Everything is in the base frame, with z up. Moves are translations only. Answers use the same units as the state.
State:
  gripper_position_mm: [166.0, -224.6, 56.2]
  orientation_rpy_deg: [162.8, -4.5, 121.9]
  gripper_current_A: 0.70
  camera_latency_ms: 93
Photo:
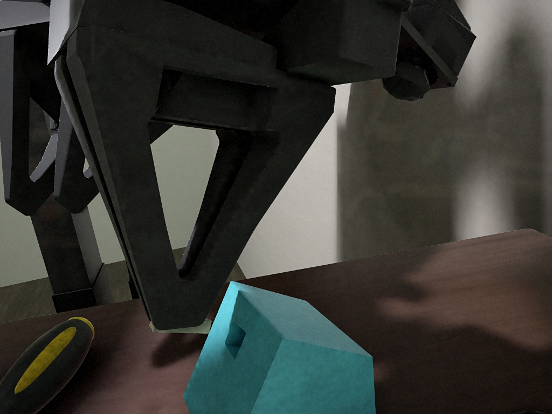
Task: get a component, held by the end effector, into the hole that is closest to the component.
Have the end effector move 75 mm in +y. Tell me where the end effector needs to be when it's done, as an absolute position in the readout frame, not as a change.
[166.0, -149.6, 56.2]
